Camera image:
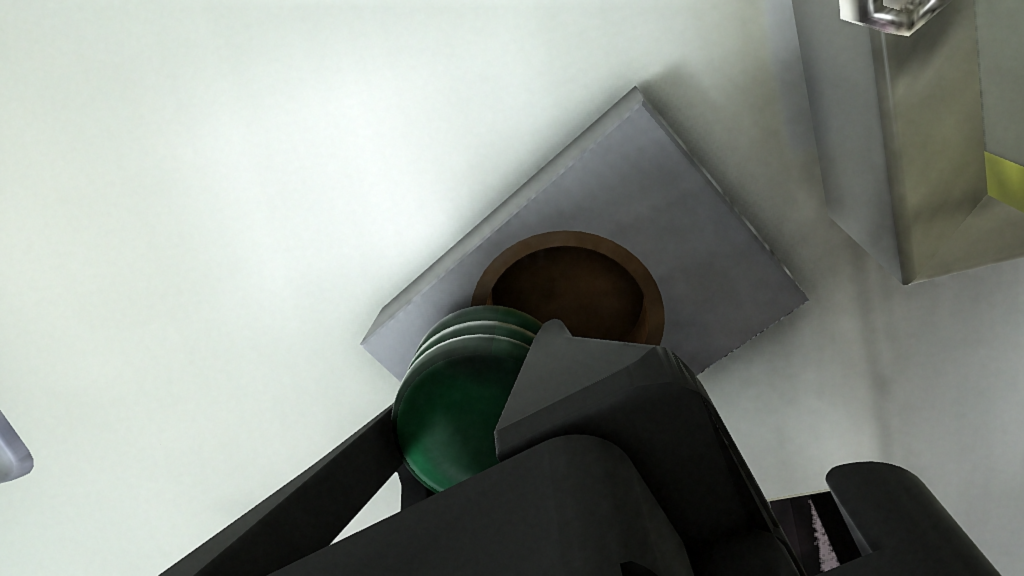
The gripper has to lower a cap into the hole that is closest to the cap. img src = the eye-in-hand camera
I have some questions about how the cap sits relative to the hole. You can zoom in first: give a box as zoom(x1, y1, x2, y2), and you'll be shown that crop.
zoom(250, 86, 740, 576)
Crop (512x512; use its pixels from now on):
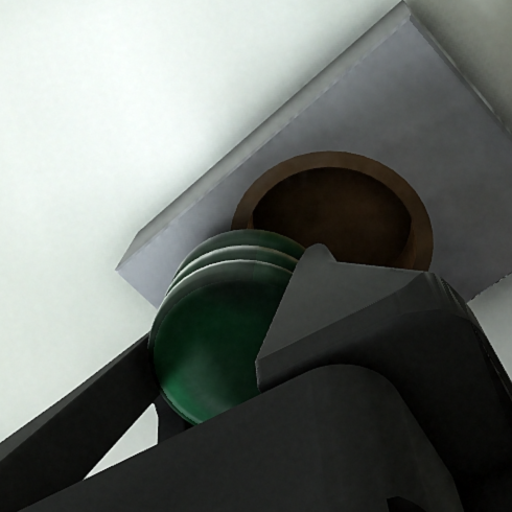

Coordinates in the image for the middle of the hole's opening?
(330, 247)

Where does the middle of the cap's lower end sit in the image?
(252, 304)

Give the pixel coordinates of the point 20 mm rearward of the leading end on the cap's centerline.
(244, 354)

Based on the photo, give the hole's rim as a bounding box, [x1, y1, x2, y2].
[245, 167, 416, 319]

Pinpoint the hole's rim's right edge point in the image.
(415, 259)

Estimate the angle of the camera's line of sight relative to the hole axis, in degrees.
26.9 deg

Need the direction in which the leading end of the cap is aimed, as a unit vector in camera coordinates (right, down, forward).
[0.05, -0.34, 0.94]

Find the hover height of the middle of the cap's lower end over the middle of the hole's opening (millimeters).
7 mm

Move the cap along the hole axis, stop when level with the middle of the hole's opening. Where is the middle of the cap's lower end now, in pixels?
(255, 287)

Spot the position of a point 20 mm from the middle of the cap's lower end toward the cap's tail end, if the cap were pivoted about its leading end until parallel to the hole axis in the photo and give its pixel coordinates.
(239, 361)

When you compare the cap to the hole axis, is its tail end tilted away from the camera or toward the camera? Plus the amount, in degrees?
Toward, 4.7 deg

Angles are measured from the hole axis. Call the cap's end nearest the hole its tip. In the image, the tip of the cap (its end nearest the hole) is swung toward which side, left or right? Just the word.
left

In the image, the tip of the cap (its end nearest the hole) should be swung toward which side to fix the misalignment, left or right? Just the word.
right

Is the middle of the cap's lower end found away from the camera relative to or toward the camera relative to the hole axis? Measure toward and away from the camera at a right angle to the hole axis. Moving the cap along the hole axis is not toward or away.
Away

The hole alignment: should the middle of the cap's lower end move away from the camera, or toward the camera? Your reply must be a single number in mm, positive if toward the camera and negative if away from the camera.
+12
